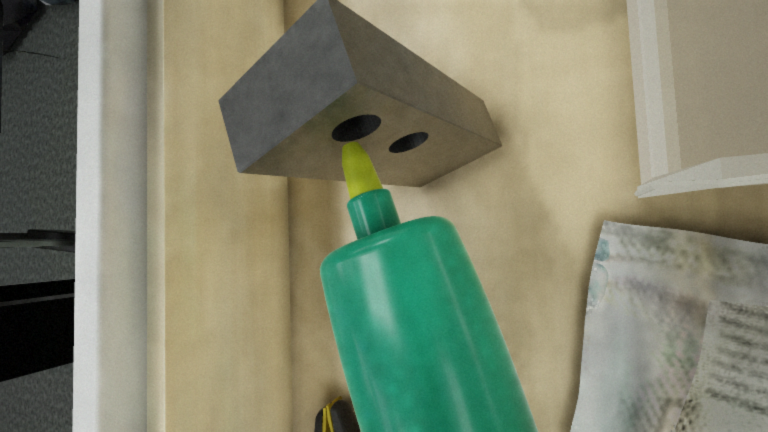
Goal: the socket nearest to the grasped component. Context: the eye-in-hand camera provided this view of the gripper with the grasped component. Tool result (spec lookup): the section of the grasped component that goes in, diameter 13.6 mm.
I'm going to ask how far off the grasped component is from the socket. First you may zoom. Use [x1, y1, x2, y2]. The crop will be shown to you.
[210, 40, 470, 300]
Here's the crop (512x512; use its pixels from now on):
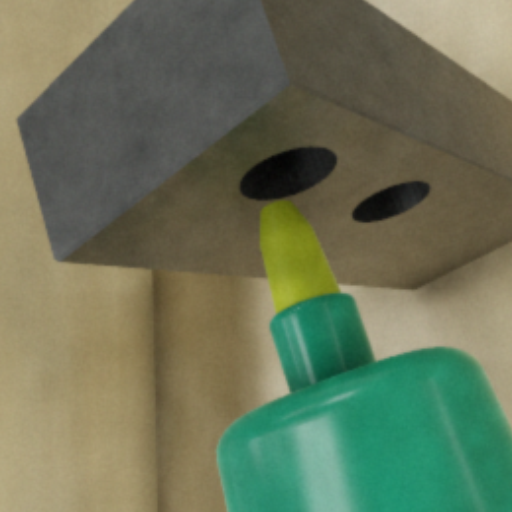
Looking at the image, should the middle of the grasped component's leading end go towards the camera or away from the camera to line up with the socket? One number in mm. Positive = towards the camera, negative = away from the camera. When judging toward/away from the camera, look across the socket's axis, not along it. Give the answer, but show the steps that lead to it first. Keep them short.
Leading end at [276, 206], socket at [288, 174]
Gap along the axis ≈ 2.0 mm
Pushed straight in, it lands at [272, 195]
Its miss has a component of 13.8 px away from the camera
Scale that way ≈ 2.8 px/mm
Offset = 13.8 / 2.8 = 4.9 mm
=> 4.9
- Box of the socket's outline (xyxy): [239, 146, 336, 200]
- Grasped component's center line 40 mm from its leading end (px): [359, 456]
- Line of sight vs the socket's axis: 65°
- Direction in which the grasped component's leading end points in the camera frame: [-0.32, -0.94, 0.14]
